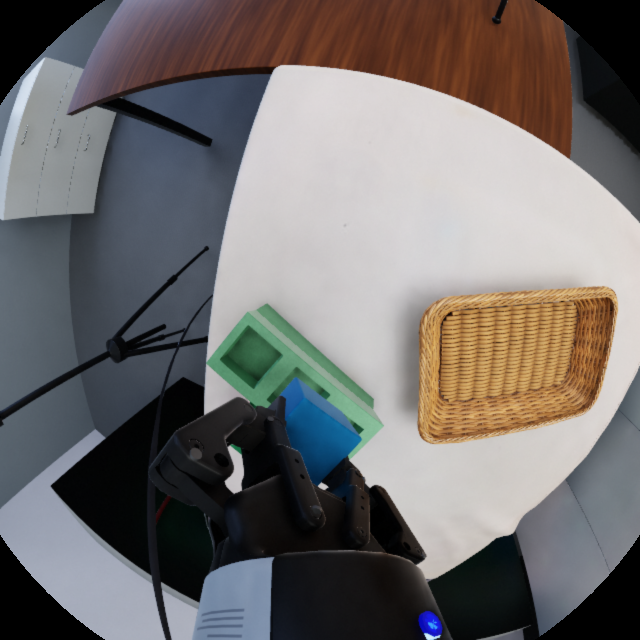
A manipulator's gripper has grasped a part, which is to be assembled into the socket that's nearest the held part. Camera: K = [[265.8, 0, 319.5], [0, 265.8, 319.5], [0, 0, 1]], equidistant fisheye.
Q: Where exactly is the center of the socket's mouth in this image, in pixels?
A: (298,397)
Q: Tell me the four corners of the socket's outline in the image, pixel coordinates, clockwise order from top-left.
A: (296,366), (330,394), (300,426), (266,399)
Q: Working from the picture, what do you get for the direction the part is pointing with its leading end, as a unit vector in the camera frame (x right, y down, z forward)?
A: [-0.19, -0.05, 0.98]
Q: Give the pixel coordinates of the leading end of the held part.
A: (299,418)
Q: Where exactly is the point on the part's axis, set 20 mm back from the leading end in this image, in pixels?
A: (302,429)
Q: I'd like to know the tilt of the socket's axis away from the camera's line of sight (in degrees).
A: 21
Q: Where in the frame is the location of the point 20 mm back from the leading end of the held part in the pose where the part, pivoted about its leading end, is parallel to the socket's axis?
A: (298,430)
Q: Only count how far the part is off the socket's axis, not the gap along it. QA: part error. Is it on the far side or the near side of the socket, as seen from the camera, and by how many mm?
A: Near side, 14.4 mm
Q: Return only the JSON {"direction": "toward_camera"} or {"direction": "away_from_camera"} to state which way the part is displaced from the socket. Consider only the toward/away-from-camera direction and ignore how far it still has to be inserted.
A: {"direction": "toward_camera"}
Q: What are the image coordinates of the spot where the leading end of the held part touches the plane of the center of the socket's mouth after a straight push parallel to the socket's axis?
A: (299,385)
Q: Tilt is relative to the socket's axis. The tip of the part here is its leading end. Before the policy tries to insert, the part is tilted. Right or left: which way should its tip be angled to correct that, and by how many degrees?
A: Right, 7 degrees
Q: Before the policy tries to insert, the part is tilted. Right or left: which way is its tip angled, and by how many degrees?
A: Left, 7 degrees
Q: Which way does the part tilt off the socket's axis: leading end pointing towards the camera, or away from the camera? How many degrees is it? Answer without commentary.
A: 2° away
